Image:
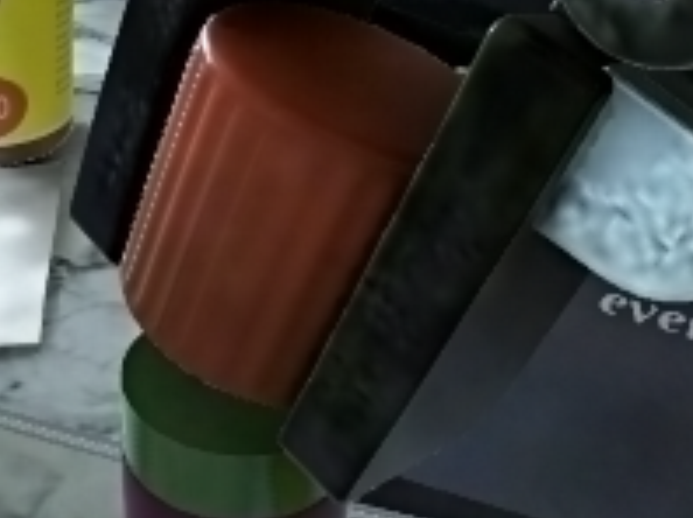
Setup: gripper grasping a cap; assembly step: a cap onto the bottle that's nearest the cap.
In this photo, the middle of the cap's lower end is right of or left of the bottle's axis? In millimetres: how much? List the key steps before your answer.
Bottom at (262, 304), bottle at (241, 371)
Gap along the axis ≈ 6.4 mm
Pushed straight on, it lands at (257, 365)
Its miss has a component of 15.7 px right
Scale that way ≈ 11.76 px/mm
Offset = 15.7 / 11.76 = 1.3 mm
=> right, 1.3 mm
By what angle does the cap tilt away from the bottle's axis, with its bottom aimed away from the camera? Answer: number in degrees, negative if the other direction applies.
3
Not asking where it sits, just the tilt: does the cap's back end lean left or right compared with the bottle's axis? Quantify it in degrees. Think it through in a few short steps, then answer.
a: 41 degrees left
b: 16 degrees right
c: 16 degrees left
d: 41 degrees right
Bottom at (262, 304)
20 mm back along its center line: (357, 95)
If it were straight, that would be at (279, 74)
The difference has a component of 78.4 px right
At about 14.16 px/mm, that's 78.4 / 14.16 = 5.5 mm
Its back end leans asin(5.5 / 20) = 16° that way, so its bottom points left
=> b
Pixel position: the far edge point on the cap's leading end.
(268, 223)
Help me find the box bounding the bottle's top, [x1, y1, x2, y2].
[120, 300, 362, 455]
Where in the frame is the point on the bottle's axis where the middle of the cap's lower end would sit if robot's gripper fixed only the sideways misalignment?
(245, 309)
